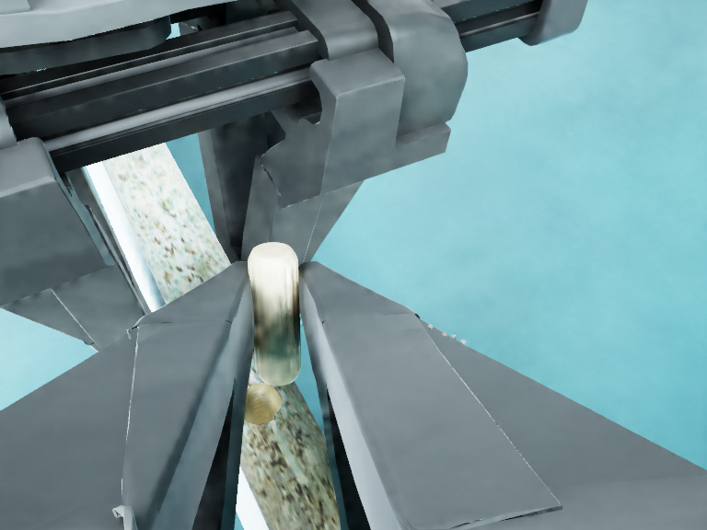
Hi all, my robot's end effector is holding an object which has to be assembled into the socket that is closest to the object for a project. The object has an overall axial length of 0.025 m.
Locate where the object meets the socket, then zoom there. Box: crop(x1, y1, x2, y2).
crop(90, 190, 410, 510)
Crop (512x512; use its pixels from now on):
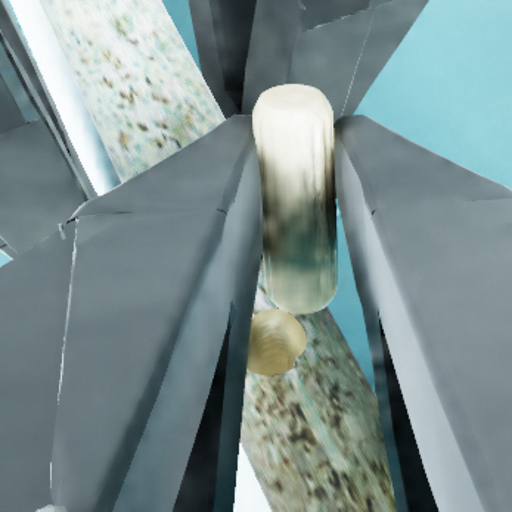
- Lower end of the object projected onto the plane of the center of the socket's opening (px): (304, 335)
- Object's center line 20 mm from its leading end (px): (293, 137)
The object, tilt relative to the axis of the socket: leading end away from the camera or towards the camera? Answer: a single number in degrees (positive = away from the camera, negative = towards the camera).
-25
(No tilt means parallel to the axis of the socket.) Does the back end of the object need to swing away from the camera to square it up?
No
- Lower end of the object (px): (302, 298)
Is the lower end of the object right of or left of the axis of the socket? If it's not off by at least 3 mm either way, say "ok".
Right
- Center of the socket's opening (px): (271, 341)
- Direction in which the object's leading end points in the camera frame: [-0.01, 0.89, 0.46]
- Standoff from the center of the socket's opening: 0.87 cm
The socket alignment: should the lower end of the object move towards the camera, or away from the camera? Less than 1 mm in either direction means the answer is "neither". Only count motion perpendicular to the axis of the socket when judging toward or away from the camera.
neither
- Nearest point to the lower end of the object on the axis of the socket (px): (268, 305)
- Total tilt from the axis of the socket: 25°
